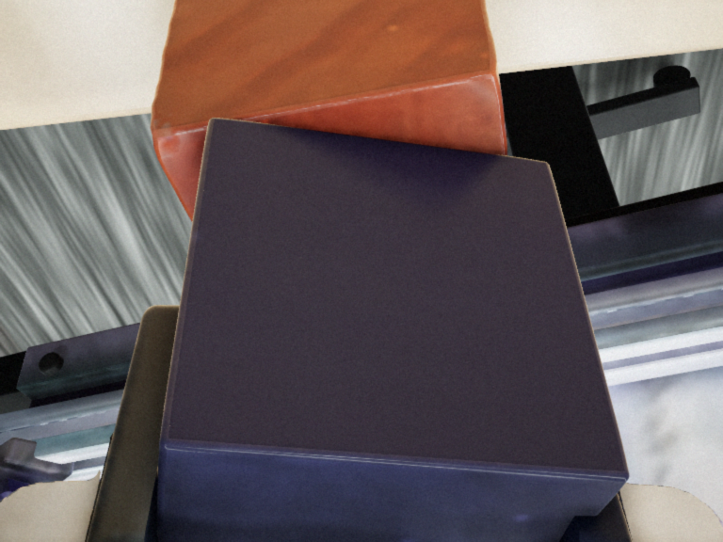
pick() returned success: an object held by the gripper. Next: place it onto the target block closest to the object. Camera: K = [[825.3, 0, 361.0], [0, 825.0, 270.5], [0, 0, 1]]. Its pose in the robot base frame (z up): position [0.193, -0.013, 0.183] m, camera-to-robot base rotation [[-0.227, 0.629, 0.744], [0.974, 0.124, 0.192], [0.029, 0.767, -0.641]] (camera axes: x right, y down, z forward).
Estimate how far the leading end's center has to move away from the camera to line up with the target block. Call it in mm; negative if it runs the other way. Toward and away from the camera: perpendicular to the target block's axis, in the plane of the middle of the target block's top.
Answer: -5.1

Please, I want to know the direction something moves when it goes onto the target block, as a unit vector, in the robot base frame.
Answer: [0.00, 0.00, -1.00]

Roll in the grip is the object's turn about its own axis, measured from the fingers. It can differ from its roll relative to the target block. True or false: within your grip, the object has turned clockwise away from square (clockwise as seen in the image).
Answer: True

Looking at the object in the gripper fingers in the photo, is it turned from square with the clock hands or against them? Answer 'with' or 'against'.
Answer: with
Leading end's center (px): (353, 254)
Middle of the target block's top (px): (355, 228)
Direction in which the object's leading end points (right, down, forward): [-0.02, -0.75, 0.66]

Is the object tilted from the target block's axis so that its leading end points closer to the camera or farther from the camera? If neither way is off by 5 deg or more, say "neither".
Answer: neither
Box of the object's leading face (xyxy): [193, 112, 550, 355]

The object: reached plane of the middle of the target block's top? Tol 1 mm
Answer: Yes
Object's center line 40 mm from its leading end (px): (358, 480)

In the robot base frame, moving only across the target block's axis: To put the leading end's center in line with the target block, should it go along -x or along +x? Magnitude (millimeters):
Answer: -x, 5.1 mm
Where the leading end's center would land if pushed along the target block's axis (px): (352, 249)
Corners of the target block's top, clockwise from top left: (143, 138), (494, 68), (522, 299), (257, 340)
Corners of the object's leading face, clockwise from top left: (208, 112), (550, 158), (456, 355), (193, 330)

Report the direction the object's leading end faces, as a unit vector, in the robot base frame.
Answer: [0.02, 0.01, -1.00]
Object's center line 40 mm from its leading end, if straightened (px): (359, 483)
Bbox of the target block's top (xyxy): [143, 68, 522, 340]

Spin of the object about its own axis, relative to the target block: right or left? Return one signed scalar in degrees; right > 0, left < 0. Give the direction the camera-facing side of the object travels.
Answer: 24

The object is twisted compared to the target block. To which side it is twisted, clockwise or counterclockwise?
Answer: Clockwise
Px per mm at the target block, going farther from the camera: 4.3
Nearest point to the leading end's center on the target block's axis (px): (355, 232)
